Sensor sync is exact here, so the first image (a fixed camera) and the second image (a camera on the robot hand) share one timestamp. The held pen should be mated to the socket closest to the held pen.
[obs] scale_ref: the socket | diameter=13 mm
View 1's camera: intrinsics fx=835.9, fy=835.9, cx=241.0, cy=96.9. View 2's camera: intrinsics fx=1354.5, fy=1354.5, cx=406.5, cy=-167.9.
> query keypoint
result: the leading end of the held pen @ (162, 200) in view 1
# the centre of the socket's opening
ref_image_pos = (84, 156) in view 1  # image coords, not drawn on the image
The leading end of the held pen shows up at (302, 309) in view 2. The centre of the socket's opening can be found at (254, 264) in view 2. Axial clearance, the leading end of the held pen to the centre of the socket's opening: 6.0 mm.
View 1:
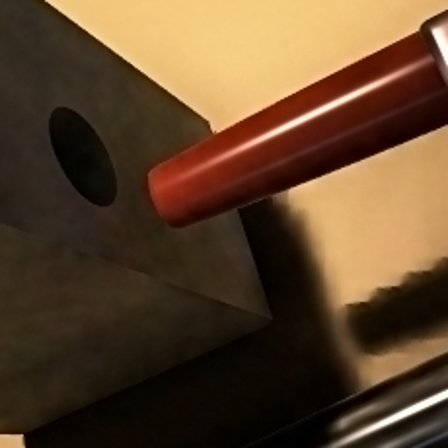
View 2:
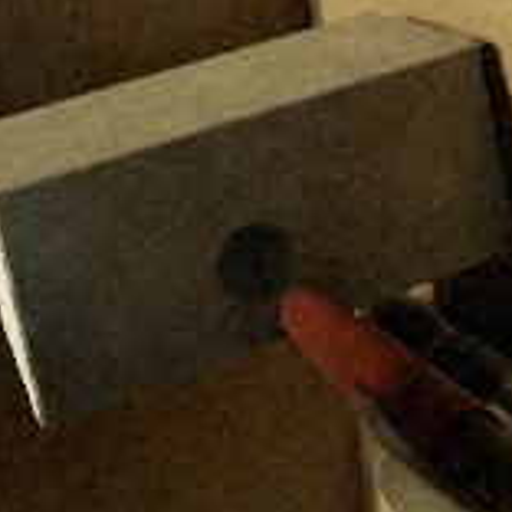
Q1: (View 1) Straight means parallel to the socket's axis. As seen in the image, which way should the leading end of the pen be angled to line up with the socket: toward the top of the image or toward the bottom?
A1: bottom
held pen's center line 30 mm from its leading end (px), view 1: (403, 91)
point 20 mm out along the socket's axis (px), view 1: (230, 78)
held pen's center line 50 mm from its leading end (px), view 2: (449, 433)
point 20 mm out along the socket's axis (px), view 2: (293, 302)
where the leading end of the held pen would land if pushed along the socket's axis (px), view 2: (290, 298)
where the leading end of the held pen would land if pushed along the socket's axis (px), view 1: (119, 222)
